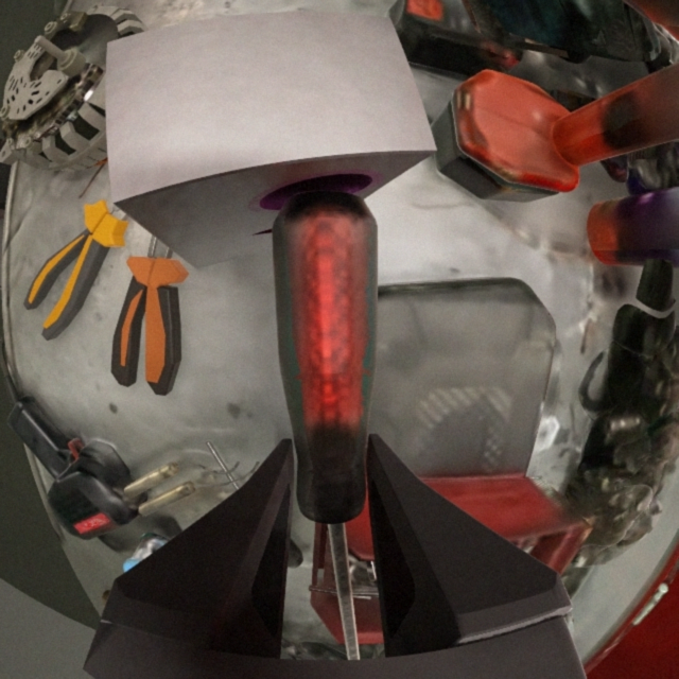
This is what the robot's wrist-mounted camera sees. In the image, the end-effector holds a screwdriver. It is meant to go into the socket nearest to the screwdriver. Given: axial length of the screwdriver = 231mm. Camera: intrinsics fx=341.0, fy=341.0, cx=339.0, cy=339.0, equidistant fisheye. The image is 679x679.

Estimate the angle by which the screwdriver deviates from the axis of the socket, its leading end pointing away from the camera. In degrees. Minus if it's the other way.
4

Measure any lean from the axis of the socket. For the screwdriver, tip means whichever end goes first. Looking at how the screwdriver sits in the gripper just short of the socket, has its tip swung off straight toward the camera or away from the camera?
Its tip has swung 4° away from the camera.

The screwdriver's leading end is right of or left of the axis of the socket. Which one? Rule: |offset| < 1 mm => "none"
right

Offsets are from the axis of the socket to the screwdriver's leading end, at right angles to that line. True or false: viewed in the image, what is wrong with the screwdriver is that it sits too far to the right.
True

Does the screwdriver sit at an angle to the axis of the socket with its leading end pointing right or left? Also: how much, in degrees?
right, 9 degrees

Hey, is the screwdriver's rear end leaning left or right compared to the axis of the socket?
left
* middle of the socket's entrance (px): (315, 192)
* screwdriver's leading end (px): (323, 197)
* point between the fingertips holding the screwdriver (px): (329, 450)
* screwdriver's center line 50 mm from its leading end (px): (333, 368)
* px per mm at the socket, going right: 3.4
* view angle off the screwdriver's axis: 74 degrees
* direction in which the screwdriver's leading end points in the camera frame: [-0.06, -0.99, -0.13]
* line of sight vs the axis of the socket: 76 degrees
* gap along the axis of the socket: 2.0 mm
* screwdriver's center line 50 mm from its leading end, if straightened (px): (360, 362)
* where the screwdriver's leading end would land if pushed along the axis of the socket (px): (321, 191)
